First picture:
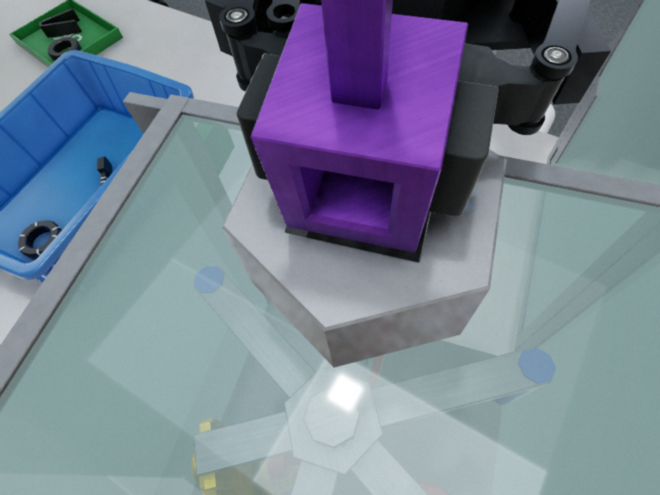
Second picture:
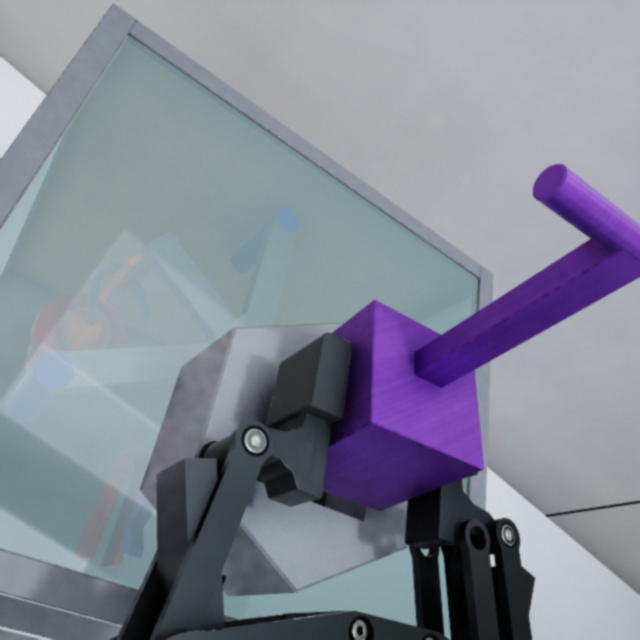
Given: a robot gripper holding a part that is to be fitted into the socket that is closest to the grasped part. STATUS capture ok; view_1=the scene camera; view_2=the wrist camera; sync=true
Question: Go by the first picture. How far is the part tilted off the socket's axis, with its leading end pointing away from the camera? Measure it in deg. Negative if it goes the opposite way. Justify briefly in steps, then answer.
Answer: If it were straight, the part would be seen about 37° from end-on
It's seen about 30° from end-on
Its tail end leans 37 - 30 = 7° towards the camera, so its leading end points away from the camera
So: 7

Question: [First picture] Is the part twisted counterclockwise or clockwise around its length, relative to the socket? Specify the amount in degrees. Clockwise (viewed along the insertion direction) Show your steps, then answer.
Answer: Across its leading end, its midline runs from (303, 171) to (426, 194)
Matched to the socket, that would run from (303, 170) to (426, 196)
So it's rolled about 2° counterclockwise
So: Counterclockwise, 2 degrees

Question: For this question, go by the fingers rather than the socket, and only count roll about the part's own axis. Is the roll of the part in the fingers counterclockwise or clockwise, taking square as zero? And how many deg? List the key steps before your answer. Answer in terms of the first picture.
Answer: Across its leading end, its midline runs from (303, 171) to (426, 194)
Square in the fingers, that would run from (303, 171) to (426, 194)
So it's rolled about 0°
So: 0 degrees

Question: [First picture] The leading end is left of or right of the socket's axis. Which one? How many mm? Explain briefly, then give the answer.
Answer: Leading end at (363, 182), socket at (366, 191)
Gap along the axis ≈ 3.6 mm
Pushed straight in, it lands at (363, 191)
Its miss has a component of 3.4 px left
Scale that way ≈ 4.1 px/mm
Offset = 3.4 / 4.1 = 0.8 mm
So: Left, 0.8 mm
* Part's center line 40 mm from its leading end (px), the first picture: (363, 47)
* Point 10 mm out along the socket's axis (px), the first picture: (367, 165)
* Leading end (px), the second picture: (334, 436)
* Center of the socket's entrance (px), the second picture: (323, 439)
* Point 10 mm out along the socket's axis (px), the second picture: (347, 430)
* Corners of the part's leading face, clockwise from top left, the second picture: (290, 364), (381, 404), (380, 511), (276, 475)
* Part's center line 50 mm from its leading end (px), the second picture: (485, 348)
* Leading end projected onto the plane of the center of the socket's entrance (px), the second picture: (326, 439)

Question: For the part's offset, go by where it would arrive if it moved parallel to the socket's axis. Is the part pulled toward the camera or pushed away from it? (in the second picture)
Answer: pushed

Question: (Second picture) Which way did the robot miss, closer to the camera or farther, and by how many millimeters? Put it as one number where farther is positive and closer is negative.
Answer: +0.8 mm
